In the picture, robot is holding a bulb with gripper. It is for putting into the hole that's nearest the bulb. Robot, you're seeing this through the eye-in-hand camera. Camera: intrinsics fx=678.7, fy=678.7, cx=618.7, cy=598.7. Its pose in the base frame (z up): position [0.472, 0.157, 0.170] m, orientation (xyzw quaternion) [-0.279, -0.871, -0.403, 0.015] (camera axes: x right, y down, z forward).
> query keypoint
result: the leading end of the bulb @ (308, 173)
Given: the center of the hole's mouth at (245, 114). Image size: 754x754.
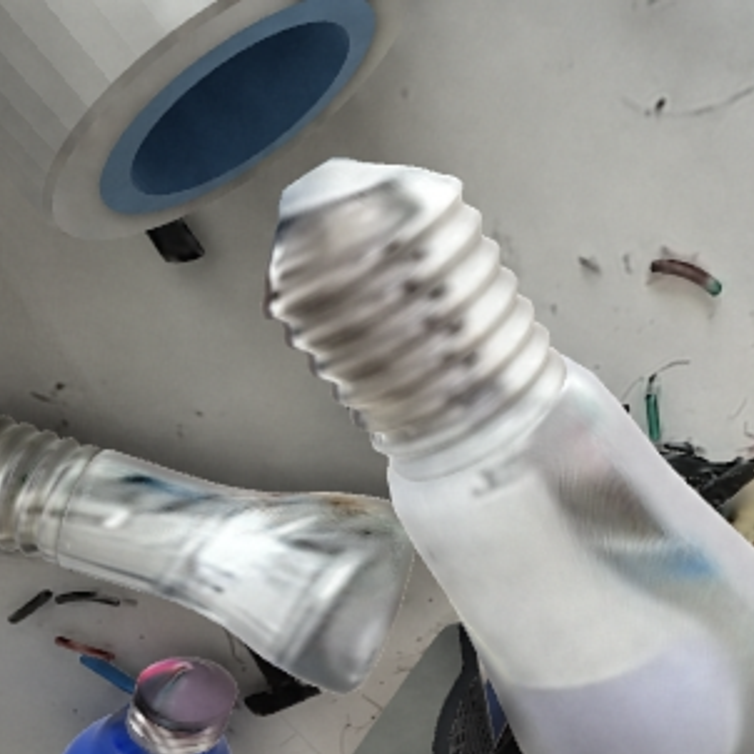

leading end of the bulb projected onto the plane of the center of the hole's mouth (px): (236, 76)
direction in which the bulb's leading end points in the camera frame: [-0.44, -0.64, -0.63]
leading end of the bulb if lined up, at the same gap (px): (308, 199)
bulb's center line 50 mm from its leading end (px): (545, 513)

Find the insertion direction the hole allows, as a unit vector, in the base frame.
[0.00, -0.95, -0.32]
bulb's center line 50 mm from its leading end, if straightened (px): (572, 531)

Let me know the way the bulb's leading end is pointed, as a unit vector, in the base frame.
[-0.08, -0.99, -0.13]
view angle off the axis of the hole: 75°

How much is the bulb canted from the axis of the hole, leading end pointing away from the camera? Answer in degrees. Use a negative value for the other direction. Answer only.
-12

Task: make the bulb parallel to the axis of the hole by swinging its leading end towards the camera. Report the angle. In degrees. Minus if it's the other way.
-12
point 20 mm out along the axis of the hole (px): (368, 278)

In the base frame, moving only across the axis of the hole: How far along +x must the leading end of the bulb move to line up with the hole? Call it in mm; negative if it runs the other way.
4.1

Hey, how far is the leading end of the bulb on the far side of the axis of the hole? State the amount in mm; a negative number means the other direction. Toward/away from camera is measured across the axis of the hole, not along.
-10.5

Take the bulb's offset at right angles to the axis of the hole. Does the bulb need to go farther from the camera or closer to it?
Farther from the camera, by 10.5 mm.
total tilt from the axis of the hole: 12°
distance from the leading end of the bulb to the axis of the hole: 10.7 mm
